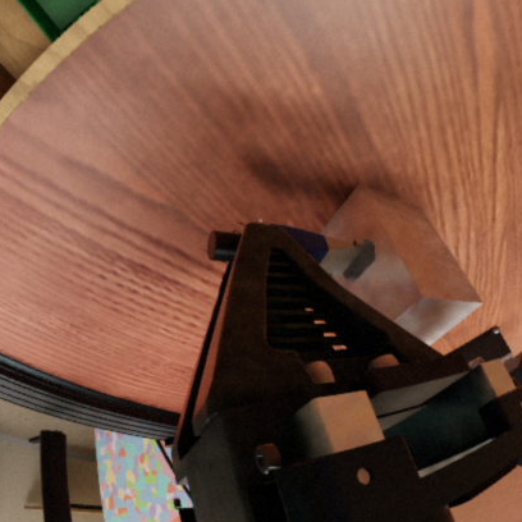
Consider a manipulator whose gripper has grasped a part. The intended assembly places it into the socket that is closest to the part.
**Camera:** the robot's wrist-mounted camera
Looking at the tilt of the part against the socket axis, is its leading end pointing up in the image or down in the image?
up

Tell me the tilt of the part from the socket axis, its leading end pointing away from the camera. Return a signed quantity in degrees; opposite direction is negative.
-3

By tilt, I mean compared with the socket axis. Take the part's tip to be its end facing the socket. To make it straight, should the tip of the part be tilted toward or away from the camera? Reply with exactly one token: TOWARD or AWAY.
AWAY

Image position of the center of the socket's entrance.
x=358, y=261

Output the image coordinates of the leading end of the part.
x=351, y=259

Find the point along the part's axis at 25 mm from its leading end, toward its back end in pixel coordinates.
x=303, y=254

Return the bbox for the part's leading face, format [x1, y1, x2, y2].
[339, 240, 365, 276]

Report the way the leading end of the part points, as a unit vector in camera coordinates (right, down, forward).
[0.83, 0.13, 0.55]

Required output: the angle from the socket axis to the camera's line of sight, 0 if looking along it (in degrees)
48

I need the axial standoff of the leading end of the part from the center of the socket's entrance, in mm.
4

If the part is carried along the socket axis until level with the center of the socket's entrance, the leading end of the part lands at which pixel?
x=358, y=260
